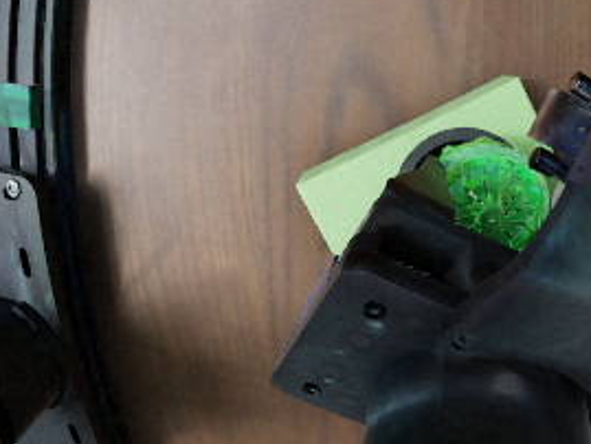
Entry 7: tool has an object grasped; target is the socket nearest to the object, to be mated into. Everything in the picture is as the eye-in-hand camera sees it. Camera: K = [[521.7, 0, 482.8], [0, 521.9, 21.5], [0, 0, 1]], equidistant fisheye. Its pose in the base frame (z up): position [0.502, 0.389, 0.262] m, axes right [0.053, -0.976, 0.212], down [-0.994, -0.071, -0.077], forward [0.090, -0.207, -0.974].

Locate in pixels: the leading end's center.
(478, 191)
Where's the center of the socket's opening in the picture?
(463, 195)
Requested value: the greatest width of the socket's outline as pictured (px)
113 px
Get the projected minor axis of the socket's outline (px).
107 px
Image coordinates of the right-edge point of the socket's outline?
(518, 192)
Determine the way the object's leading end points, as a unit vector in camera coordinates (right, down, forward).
[-0.16, 0.00, 0.99]
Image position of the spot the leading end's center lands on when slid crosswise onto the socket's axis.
(470, 204)
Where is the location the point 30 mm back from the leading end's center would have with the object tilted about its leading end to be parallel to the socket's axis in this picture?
(495, 210)
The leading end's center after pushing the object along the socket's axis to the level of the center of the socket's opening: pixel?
(471, 183)
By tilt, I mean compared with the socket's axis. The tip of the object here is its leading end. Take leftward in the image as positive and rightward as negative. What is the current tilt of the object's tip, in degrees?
-3.2°
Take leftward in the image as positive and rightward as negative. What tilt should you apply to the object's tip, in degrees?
3.2°
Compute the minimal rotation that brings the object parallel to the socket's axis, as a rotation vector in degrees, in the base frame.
[3, 5, 0]
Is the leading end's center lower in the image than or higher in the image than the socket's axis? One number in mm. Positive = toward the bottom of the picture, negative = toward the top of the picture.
-5.7
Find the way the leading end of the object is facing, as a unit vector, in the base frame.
[0.08, -0.05, -1.00]
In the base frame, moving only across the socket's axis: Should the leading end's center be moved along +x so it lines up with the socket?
no
